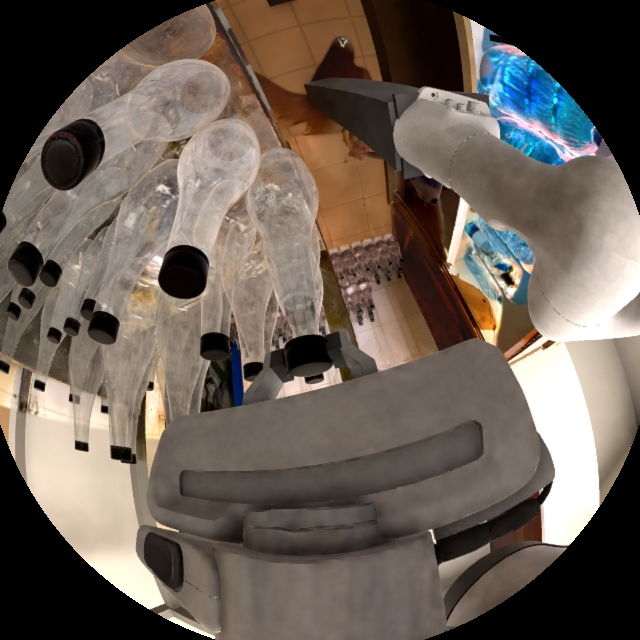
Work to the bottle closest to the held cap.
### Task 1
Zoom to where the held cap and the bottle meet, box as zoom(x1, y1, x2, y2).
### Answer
zoom(230, 240, 380, 390)
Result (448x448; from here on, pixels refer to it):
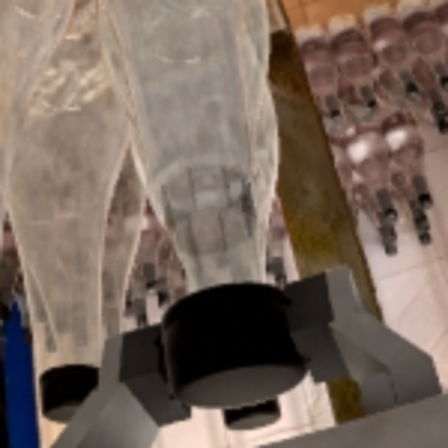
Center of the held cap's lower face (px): (227, 313)
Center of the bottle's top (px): (212, 233)
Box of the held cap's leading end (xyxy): [160, 281, 293, 341]
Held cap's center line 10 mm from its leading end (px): (235, 355)
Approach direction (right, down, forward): [-0.19, -0.85, 0.49]
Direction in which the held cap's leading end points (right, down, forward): [-0.19, -0.85, 0.50]
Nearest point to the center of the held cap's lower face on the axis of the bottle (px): (230, 334)
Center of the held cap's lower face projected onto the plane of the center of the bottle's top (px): (208, 208)
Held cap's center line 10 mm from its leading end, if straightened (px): (235, 355)
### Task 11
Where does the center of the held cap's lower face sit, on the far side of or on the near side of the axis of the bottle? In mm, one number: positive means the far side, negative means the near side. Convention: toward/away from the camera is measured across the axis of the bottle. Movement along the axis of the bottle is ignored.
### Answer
-12
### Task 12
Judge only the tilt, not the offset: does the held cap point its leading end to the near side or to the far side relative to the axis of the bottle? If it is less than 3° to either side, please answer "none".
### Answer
none
